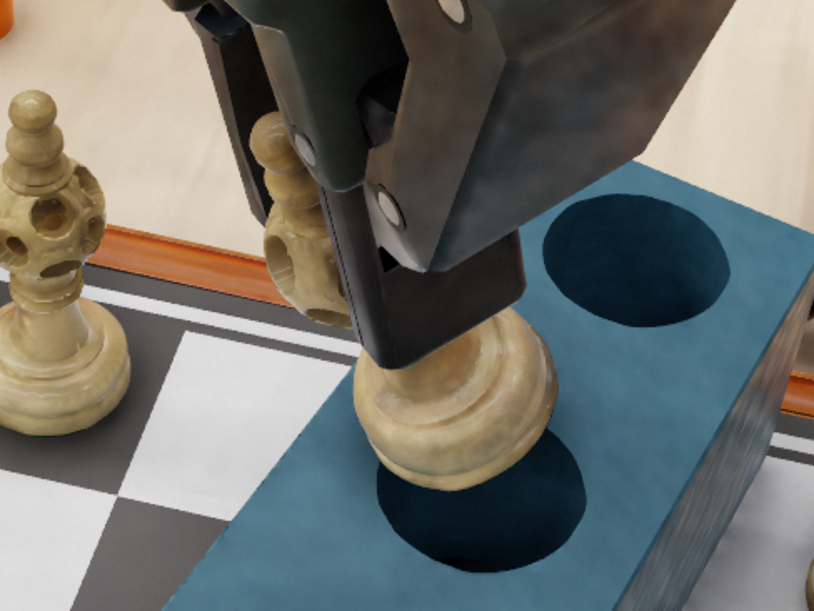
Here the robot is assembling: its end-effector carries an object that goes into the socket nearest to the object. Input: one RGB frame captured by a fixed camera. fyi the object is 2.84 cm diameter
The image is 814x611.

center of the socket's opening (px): (481, 486)
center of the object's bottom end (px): (463, 401)
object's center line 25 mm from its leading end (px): (401, 313)
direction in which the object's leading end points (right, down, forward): [0.35, 0.54, 0.76]
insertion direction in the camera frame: [-0.07, 0.72, 0.69]
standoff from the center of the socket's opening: 8 mm
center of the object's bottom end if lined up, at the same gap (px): (486, 451)
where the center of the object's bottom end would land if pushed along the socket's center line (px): (458, 435)
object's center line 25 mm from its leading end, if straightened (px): (479, 278)
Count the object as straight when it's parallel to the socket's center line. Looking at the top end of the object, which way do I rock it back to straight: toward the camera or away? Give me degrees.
Away from the camera, 15°
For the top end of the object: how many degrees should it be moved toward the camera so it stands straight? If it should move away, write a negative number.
-15°
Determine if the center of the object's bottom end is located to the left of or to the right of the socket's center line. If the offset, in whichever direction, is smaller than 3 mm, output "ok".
left
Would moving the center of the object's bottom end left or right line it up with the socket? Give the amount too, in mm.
4 mm right
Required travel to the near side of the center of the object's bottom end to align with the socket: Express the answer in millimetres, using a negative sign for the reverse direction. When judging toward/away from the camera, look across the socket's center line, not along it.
9
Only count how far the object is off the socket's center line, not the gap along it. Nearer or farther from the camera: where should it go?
nearer
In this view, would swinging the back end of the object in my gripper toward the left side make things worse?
Yes
